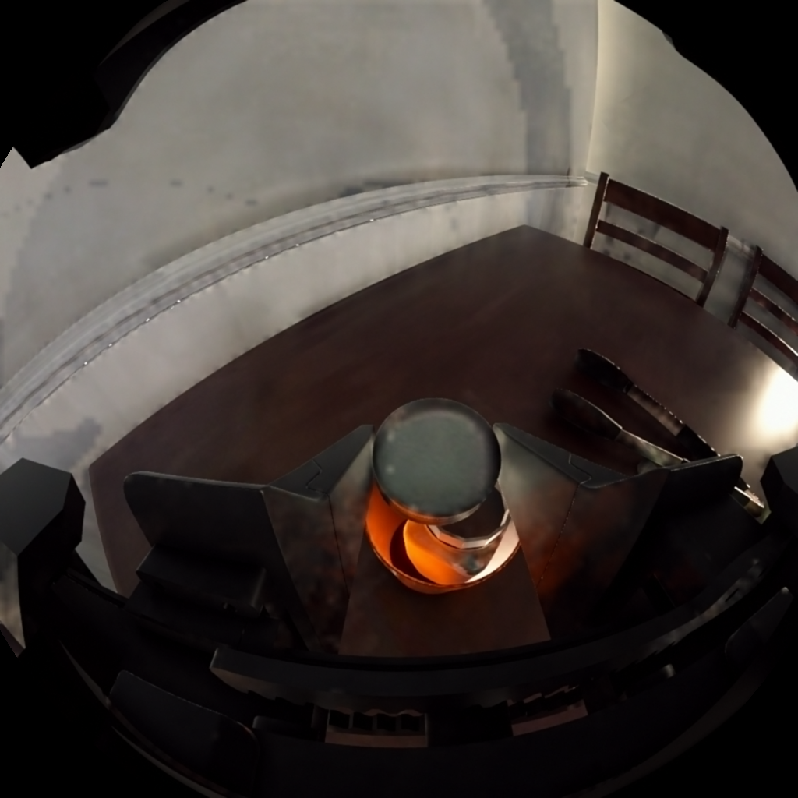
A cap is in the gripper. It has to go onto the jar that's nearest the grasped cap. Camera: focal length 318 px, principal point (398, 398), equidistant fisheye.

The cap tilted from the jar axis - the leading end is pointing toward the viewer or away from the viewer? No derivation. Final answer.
away
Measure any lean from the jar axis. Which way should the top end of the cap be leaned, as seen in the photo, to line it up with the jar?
Left
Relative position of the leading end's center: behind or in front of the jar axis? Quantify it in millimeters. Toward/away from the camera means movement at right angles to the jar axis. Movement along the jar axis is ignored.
0.5 mm behind
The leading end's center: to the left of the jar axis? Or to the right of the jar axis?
left
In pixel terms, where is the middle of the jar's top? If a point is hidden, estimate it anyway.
(469, 498)
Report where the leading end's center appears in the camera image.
(434, 466)
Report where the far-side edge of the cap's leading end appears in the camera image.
(449, 417)
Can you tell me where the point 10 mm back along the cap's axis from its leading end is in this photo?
(437, 455)
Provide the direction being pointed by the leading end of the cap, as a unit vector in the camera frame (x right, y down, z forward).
[0.00, 0.56, 0.83]
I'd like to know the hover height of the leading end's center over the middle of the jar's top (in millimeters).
16.1
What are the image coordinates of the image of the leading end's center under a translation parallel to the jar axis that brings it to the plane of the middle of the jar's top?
(431, 487)
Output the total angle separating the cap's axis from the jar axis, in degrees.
8.3
